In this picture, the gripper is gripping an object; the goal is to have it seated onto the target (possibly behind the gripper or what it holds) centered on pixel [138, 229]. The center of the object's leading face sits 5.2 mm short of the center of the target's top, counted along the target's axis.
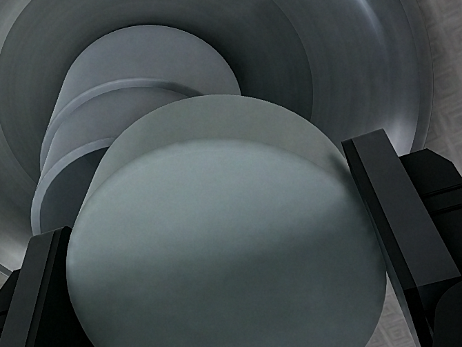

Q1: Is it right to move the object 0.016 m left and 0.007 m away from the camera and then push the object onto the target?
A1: No. Tilt the object's back end 3 degrees right and 9 degrees away from the camera, pivoting on its leading end. Then make that move, and push it straight on.
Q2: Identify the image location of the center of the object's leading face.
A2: [220, 221]
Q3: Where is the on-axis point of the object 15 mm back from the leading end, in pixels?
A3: [220, 264]
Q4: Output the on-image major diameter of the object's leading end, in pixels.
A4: 273 px
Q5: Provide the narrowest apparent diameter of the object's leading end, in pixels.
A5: 238 px
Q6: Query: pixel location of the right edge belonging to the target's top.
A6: [249, 233]
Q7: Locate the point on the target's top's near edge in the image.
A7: [136, 135]
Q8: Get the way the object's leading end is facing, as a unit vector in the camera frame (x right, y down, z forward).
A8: [0.15, -0.36, 0.92]
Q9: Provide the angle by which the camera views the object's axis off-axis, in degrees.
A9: 29 degrees
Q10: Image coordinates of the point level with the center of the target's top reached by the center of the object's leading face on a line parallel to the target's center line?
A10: [219, 205]
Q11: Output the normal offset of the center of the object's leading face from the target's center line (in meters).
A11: 0.018 m
